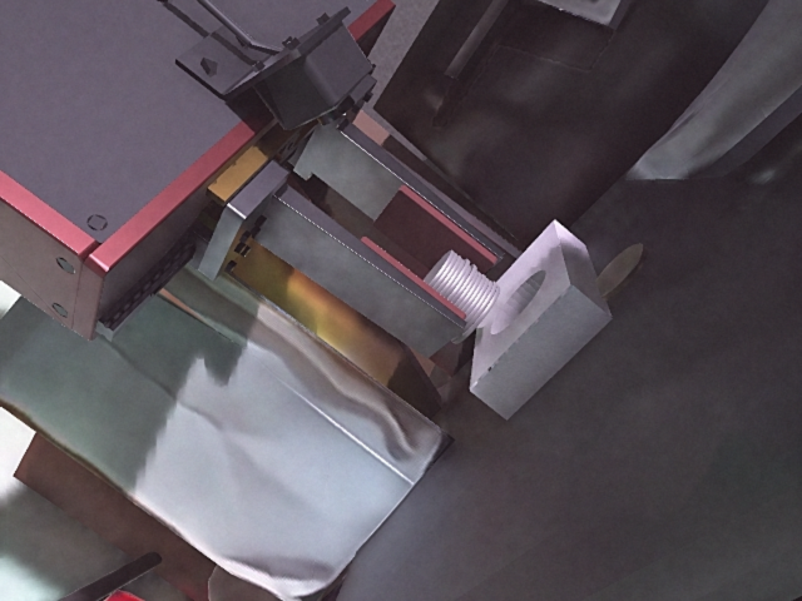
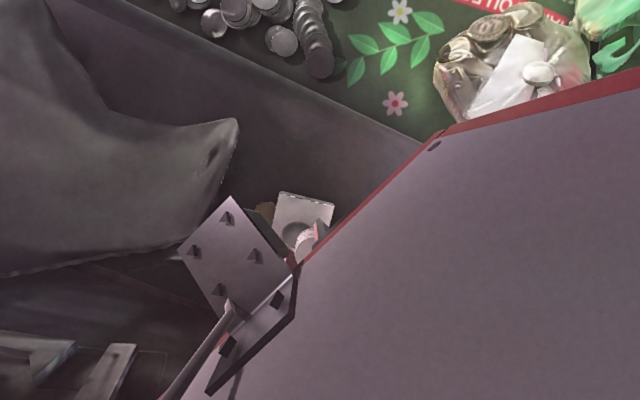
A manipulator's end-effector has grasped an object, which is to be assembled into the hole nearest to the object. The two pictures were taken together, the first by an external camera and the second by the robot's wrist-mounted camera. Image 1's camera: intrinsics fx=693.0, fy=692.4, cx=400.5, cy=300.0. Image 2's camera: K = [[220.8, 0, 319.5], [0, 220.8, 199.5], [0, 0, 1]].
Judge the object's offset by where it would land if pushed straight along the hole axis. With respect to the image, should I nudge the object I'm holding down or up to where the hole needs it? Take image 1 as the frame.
up
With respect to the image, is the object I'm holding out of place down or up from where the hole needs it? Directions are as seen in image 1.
down
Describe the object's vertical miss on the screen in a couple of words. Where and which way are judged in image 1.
Too far down
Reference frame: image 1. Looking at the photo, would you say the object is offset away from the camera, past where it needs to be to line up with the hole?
Yes
